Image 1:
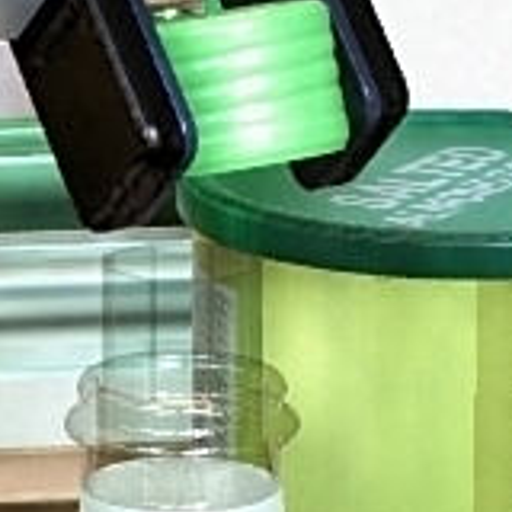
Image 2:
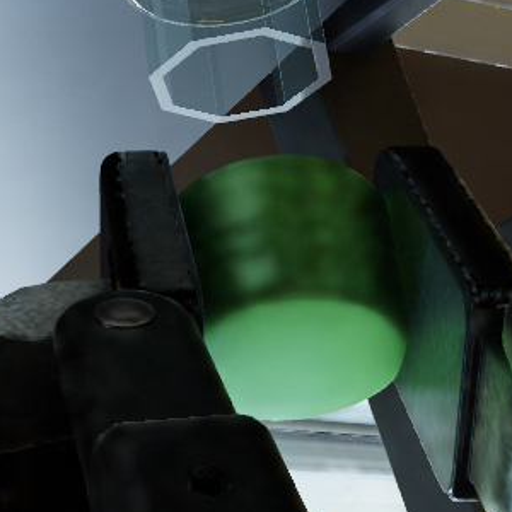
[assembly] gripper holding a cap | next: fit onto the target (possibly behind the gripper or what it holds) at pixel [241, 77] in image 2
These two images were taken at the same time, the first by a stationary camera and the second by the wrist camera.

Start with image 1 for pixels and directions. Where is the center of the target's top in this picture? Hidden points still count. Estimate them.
(182, 262)

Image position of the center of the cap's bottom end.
(243, 163)

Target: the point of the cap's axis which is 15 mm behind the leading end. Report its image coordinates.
(223, 36)

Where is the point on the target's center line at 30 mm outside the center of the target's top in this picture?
(182, 14)

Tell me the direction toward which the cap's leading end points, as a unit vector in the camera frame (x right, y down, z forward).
[0.16, 0.99, 0.05]

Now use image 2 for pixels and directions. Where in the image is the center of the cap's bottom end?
(271, 226)

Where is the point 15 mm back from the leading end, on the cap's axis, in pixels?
(289, 340)

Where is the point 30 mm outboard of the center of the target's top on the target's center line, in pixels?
(280, 337)

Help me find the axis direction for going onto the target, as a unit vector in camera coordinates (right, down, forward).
[-0.07, -0.88, 0.47]

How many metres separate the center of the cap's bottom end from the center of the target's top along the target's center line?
0.0136 m

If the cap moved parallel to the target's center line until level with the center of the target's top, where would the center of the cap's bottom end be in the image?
(255, 117)

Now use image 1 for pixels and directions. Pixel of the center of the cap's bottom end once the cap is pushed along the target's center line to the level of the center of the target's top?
(242, 276)

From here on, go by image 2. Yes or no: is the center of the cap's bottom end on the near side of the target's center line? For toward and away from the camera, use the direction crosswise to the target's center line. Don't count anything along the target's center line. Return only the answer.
no

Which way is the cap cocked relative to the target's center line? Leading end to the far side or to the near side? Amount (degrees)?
far side, 14°

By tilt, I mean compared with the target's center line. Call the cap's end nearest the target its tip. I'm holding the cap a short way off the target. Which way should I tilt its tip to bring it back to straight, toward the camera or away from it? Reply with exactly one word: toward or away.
toward

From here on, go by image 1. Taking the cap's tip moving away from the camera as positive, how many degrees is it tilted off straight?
-10°

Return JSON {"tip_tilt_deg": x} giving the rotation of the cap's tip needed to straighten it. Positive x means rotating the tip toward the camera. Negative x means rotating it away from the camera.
{"tip_tilt_deg": -10}
